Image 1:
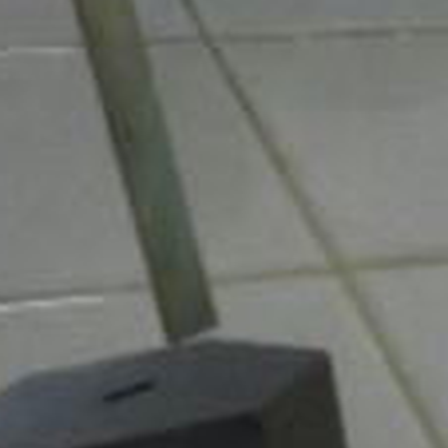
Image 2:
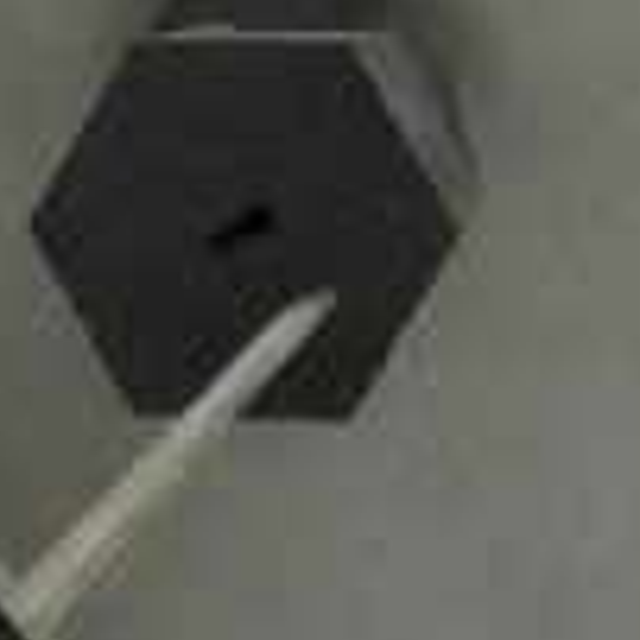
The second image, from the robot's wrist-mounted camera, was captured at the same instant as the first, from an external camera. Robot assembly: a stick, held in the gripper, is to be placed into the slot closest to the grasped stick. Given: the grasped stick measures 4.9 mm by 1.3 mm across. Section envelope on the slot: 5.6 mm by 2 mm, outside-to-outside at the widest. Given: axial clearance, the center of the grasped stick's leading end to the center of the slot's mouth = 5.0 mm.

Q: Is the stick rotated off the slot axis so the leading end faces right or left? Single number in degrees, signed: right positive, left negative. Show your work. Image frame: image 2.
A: Leading end at [307, 308]
50 mm back along its center line: [184, 442]
If it were straight, that would be at [232, 392]
The difference has a component of 48.6 px left
At about 15.29 px/mm, that's 48.6 / 15.29 = 3.2 mm
Its tail end leans asin(3.2 / 50) = 4° that way, so its leading end points right
So: +4
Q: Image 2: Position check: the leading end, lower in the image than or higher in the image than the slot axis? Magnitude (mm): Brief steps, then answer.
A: Leading end at [307, 308], slot at [240, 229]
Gap along the axis ≈ 5.0 mm
Pushed straight in, it lands at [313, 301]
Its miss has a component of 70.3 px down in the image
Scale that way ≈ 12.19 px/mm
Offset = 70.3 / 12.19 = 5.8 mm
So: 5.8 mm lower
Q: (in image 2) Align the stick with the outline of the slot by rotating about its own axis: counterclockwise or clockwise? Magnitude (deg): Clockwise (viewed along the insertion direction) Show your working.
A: Across its leading end, its midline runs from [304, 301] to [311, 315]
Matched to the slot, that would run from [303, 301] to [312, 315]
So it's rolled about 1° clockwise
So: 1° counterclockwise
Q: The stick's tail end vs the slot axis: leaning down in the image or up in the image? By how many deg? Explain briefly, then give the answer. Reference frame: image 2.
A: Leading end at [307, 308]
50 mm back along its center line: [184, 442]
If it were straight, that would be at [232, 392]
The difference has a component of 51.4 px down in the image
At about 15.43 px/mm, that's 51.4 / 15.43 = 3.3 mm
Its tail end leans asin(3.3 / 50) = 4° that way, so its leading end points up in the image
So: 4° down
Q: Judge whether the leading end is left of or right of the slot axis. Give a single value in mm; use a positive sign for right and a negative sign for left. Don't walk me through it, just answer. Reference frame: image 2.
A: +6.0
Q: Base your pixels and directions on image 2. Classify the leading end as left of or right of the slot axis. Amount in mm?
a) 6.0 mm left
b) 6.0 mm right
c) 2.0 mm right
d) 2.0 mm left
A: b
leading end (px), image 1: [194, 334]
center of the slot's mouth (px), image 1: [129, 391]
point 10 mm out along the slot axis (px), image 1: [105, 280]
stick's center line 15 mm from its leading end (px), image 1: [146, 160]
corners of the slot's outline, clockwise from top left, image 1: [97, 400], [149, 381], [162, 383], [109, 402]
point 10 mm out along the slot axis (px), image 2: [225, 240]
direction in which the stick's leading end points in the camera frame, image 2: [0.25, -0.05, 0.97]
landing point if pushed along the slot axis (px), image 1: [205, 391]
